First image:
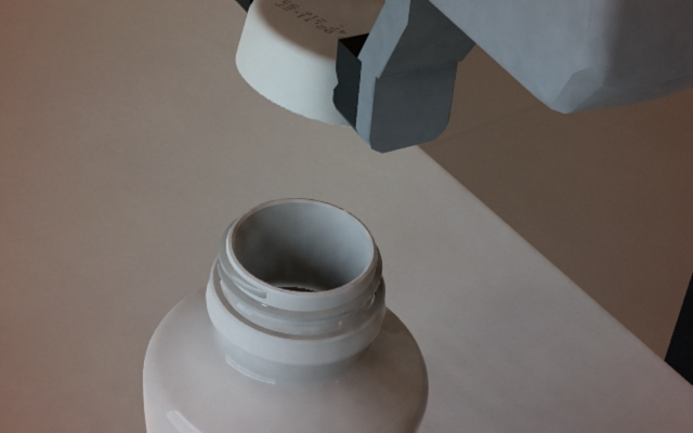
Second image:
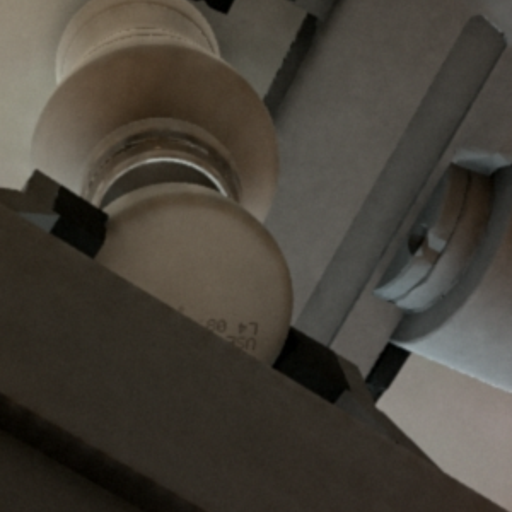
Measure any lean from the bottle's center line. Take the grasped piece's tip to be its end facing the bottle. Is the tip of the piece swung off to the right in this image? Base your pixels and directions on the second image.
No.

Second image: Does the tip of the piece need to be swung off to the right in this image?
Yes.

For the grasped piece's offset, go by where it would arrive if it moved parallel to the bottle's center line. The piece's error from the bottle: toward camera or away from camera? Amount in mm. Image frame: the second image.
Toward camera, 4 mm.

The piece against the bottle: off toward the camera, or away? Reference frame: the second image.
toward the camera

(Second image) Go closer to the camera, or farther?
Farther.

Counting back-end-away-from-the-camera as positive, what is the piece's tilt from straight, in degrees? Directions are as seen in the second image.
-11.5 degrees

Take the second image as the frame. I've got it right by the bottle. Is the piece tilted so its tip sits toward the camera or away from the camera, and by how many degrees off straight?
Tip away from the camera, 11.5°

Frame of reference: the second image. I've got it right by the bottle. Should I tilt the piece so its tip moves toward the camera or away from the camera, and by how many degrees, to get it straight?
Tip toward the camera, 11.5°
